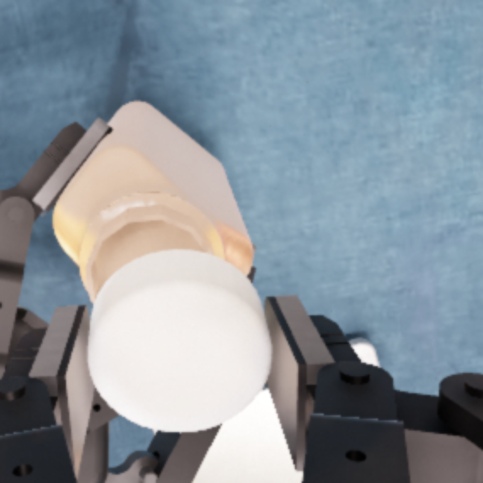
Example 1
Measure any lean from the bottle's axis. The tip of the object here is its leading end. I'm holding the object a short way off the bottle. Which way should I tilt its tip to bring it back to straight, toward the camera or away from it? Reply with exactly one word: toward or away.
away
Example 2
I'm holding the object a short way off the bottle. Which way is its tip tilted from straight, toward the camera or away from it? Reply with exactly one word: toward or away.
toward
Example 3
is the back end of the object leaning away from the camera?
yes
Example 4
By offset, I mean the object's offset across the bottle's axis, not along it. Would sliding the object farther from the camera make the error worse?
Yes
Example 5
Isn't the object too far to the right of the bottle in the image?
Yes
